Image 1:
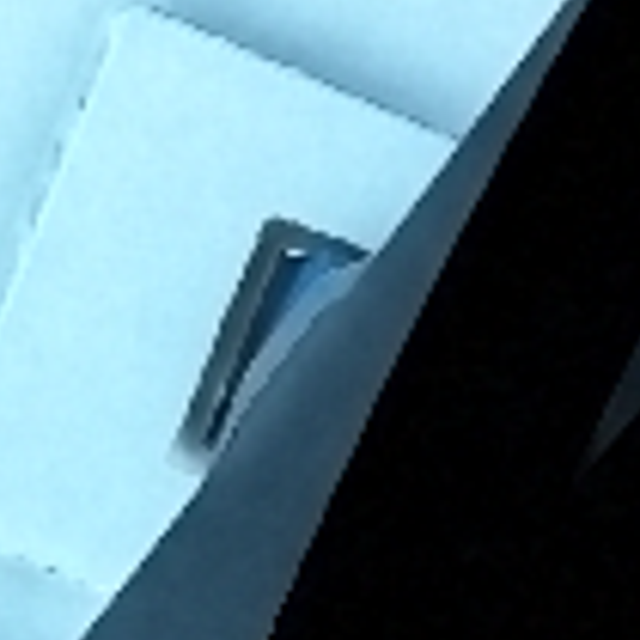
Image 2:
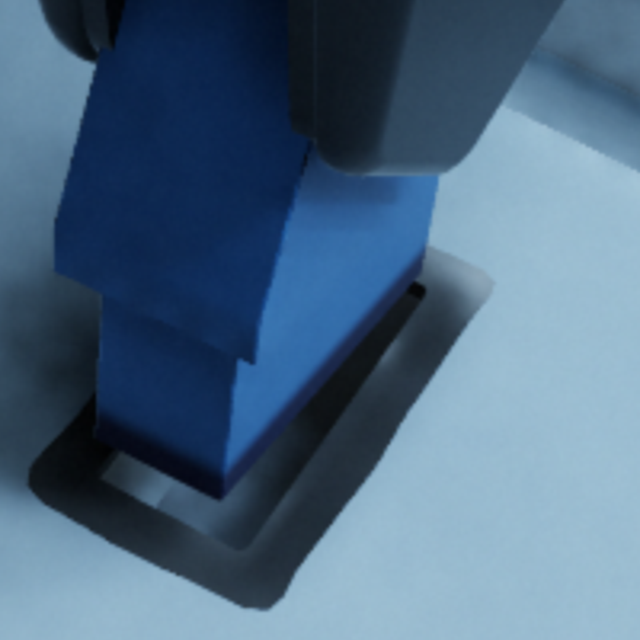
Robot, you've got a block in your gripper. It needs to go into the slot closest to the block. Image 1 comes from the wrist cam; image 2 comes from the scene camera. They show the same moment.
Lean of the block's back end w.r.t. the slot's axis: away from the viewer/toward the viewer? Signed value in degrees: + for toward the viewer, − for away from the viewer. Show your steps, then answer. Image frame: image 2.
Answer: Leading end at (266, 349)
10 mm back along its center line: (287, 176)
If it were straight, that would be at (301, 189)
The difference has a component of 10.0 px away from the viewer
At about 16.09 px/mm, that's 10.0 / 16.09 = 0.6 mm
Its back end leans asin(0.6 / 10) = 3° that way, so its leading end points toward the viewer
Answer: -3

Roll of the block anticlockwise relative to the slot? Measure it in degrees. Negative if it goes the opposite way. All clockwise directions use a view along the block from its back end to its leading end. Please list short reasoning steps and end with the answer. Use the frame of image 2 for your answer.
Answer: Across its leading end, its midline runs from (205, 320) to (327, 379)
Matched to the slot, that would run from (203, 322) to (329, 377)
So it's rolled about 3° clockwise
Answer: -3

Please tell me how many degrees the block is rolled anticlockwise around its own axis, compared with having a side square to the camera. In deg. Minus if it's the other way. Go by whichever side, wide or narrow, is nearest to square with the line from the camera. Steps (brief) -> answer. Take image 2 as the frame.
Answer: Across its leading end, its midline runs from (205, 320) to (327, 379)
Square to the camera, that would run from (196, 339) to (336, 360)
So it's rolled about 25° clockwise
Answer: -25

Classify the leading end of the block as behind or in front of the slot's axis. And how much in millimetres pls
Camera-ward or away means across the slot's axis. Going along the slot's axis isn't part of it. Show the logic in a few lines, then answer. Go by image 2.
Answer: Leading end at (266, 349), slot at (270, 376)
Gap along the axis ≈ 1.5 mm
Pushed straight in, it lands at (261, 371)
Its miss has a component of 3.0 px away from the viewer
Scale that way ≈ 16.19 px/mm
Offset = 3.0 / 16.19 = 0.2 mm
Answer: Behind, 0.2 mm
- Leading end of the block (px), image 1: (287, 365)
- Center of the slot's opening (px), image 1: (279, 361)
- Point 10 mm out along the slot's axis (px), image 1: (299, 374)
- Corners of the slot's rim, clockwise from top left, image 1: (282, 245), (358, 276), (277, 476), (199, 446)
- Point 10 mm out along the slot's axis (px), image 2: (306, 220)
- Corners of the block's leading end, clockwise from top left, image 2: (305, 217), (422, 271), (220, 502), (93, 437)
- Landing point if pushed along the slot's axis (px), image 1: (284, 363)
